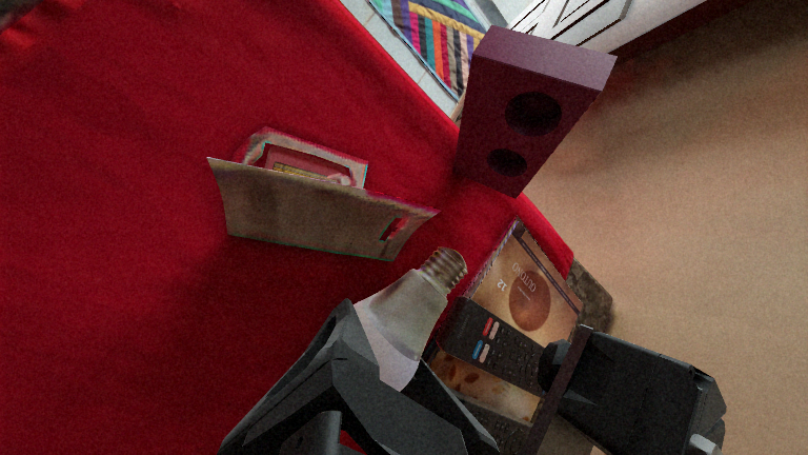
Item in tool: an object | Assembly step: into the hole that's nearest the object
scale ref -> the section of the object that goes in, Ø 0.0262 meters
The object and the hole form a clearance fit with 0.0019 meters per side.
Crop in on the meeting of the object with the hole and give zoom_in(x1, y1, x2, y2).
zoom_in(340, 70, 710, 440)
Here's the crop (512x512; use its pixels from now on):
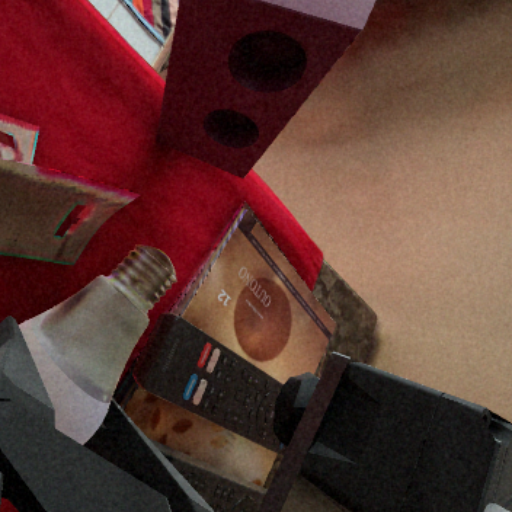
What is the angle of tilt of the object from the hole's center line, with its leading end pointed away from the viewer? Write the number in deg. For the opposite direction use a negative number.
-5
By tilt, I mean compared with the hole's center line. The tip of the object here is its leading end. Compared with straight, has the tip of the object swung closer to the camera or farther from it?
closer
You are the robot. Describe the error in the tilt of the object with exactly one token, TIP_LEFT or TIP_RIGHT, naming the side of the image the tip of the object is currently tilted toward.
TIP_RIGHT
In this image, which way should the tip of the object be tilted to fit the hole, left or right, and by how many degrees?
Left, 14 degrees
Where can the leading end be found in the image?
[163, 254]
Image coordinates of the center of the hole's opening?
[229, 129]
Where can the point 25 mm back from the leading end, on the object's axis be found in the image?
[129, 292]
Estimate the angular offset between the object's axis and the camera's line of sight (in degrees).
80
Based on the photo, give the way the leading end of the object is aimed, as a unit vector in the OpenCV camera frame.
[0.68, -0.72, 0.09]
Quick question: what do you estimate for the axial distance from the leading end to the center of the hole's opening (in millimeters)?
79.8
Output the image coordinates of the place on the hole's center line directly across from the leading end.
[163, 254]
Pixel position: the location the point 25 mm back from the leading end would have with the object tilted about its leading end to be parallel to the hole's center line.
[139, 299]
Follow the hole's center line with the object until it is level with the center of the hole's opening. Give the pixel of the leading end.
[229, 129]
